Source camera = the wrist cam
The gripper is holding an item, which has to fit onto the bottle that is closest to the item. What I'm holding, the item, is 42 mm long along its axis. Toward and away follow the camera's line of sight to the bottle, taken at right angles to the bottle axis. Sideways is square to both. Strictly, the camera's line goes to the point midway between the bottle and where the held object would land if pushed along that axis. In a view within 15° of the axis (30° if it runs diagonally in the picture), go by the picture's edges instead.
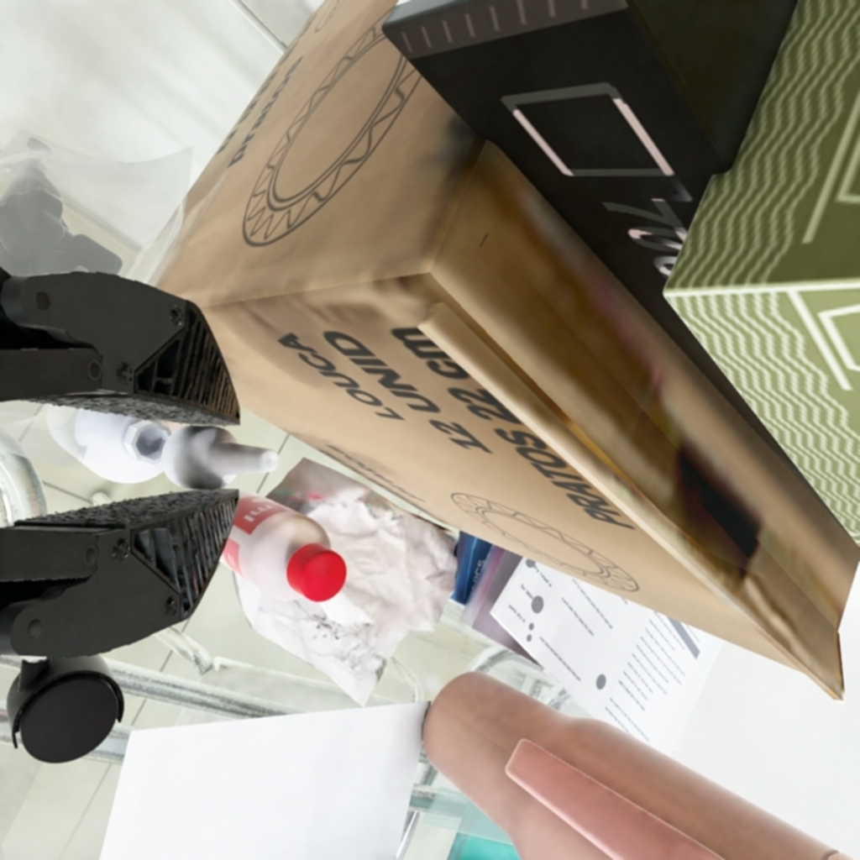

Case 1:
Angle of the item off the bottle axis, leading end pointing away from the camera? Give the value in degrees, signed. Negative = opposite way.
-7
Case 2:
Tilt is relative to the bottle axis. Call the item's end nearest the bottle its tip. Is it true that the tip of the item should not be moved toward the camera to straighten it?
Yes
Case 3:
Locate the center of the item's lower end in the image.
(190, 457)
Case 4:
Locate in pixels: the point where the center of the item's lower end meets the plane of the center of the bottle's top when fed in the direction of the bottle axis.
(160, 444)
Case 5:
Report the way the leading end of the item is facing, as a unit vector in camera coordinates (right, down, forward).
[-0.75, 0.01, 0.66]
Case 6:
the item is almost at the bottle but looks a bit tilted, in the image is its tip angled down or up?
its tip is angled down.
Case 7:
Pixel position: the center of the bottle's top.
(153, 443)
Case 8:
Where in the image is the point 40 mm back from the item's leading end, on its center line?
(266, 460)
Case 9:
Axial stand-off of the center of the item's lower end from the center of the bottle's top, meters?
0.0339 m
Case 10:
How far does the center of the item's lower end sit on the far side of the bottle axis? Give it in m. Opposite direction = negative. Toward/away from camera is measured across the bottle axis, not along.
0.0021
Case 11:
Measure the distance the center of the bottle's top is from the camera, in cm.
23.9 cm
